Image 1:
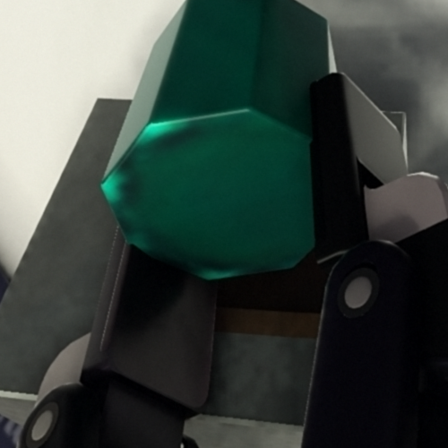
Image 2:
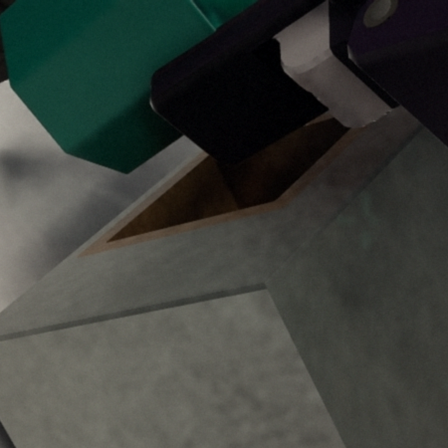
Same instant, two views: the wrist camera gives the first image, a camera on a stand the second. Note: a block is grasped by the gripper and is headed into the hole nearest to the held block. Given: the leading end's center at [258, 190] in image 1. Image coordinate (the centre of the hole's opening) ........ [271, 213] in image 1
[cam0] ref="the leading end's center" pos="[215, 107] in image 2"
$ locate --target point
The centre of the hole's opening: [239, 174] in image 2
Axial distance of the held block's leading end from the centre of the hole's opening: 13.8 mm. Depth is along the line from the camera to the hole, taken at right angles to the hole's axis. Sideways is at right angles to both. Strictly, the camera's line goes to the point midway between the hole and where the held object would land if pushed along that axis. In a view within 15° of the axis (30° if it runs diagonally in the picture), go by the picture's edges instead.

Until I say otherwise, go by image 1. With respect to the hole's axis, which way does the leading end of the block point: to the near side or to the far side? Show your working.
If it were straight, the block would be seen about 32° from end-on
It's seen about 44° from end-on
Its back end leans 44 - 32 = 12° to the far side, so its leading end points to the near side
=> Near side
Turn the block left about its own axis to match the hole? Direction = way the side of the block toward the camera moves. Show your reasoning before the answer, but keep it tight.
Across its leading end, its midline runs from [214, 196] to [302, 184]
Matched to the hole, that would run from [215, 190] to [301, 191]
So it's rolled about 11° right
=> Yes
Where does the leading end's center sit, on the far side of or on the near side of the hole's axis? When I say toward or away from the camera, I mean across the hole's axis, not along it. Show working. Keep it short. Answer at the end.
Image 1: leading end at [258, 190], hole at [271, 213]
Image 2: leading end at [215, 107], hole at [239, 174]
Let g be the gap along the axis, d the offset away from image 1's camera, and s the offset to the right in image 1
s ≈ -1.0 mm
In image 1 it looks 5.3 mm out along the axis: 0.49 g + 0.87 d + 0.01 s = 5.3
In image 2 it looks 13.1 mm out along the axis: 0.97 g + 0.04 d + 0.23 s = 13.1
Solving: g = 13.8 mm, d = -1.7 mm
=> Near side
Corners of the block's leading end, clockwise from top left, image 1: [225, 129], [304, 119], [301, 269], [199, 282]
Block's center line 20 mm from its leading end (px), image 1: [235, 118]
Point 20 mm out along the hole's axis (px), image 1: [255, 166]
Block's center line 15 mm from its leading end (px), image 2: [164, 42]
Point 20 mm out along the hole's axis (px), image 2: [192, 79]
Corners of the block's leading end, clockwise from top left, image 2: [160, 138], [311, 32], [279, 70], [122, 179]
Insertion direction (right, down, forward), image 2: [0.44, 0.85, 0.29]
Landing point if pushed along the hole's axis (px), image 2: [247, 172]
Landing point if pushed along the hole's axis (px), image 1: [269, 222]
